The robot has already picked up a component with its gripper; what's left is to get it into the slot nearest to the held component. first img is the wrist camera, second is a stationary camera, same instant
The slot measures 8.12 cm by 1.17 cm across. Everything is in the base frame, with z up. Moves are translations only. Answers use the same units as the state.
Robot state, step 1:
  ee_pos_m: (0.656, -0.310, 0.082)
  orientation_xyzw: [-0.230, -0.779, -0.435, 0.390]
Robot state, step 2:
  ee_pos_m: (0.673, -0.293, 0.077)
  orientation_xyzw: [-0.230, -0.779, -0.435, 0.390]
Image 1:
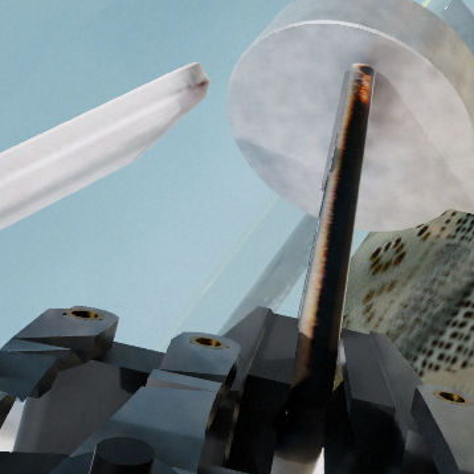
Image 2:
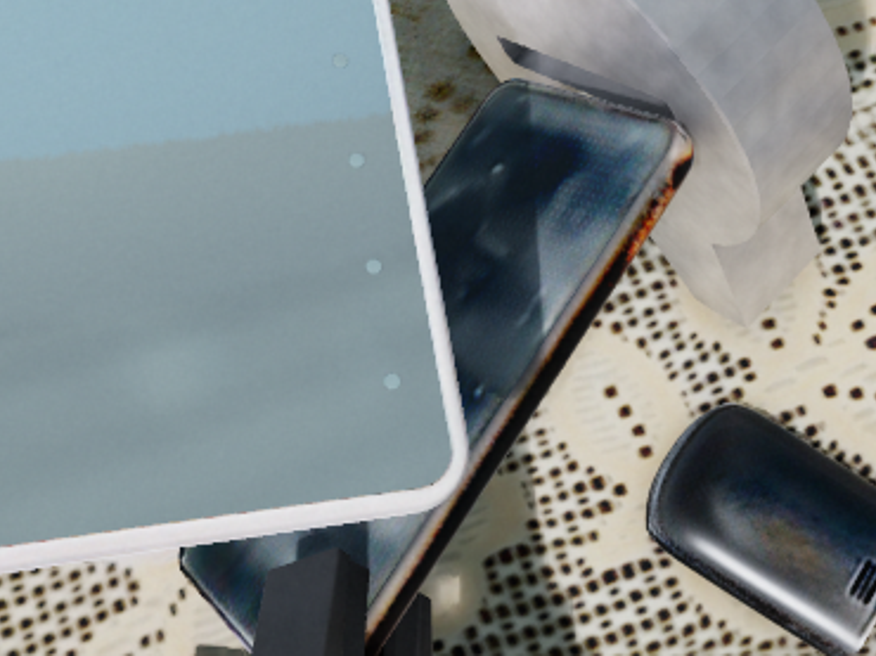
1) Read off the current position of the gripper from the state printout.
(0.673, -0.293, 0.077)
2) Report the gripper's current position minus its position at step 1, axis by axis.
(0.017, 0.017, -0.005)
